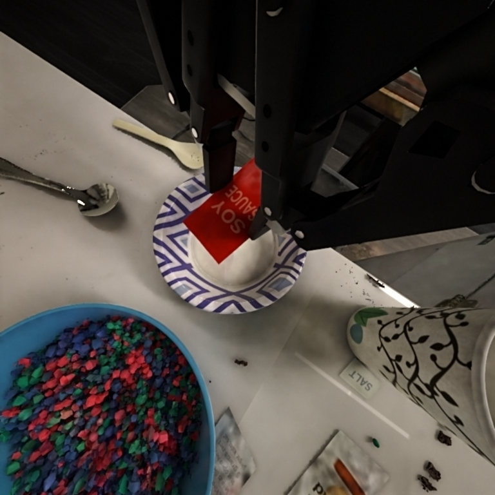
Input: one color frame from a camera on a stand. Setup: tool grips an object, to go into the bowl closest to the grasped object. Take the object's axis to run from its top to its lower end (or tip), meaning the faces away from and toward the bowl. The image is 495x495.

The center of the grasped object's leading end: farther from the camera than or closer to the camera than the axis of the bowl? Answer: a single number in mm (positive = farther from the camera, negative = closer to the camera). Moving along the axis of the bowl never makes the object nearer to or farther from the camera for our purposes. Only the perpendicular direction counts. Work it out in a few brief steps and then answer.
Lower end at [240, 207], bowl at [233, 232]
Gap along the axis ≈ 34.2 mm
Pushed straight in, it lands at [240, 223]
Its miss has a component of 9.1 px farther from the camera
Scale that way ≈ 0.98 px/mm
Offset = 9.1 / 0.98 = 9.3 mm
Answer: 9.3
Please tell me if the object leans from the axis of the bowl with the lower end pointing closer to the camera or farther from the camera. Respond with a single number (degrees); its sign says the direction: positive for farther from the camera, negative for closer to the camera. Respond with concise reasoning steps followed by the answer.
Lower end at [240, 207]
10 mm back along its center line: [238, 203]
If it were straight, that would be at [241, 201]
The difference has a component of 1.7 px closer to the camera
At about 1.26 px/mm, that's 1.7 / 1.26 = 1.3 mm
Its top leans asin(1.3 / 10) = 7° that way, so its lower end points farther from the camera
Answer: 7
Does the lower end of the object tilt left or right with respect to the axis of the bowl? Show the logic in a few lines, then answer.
Lower end at [240, 207]
10 mm back along its center line: [238, 203]
If it were straight, that would be at [241, 201]
The difference has a component of 3.0 px left
At about 1.38 px/mm, that's 3.0 / 1.38 = 2.2 mm
Its top leans asin(2.2 / 10) = 13° that way, so its lower end points right
Answer: Right
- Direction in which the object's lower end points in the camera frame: [0.16, 0.08, 0.98]
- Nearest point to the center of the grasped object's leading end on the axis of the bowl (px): [232, 219]
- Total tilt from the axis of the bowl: 15°
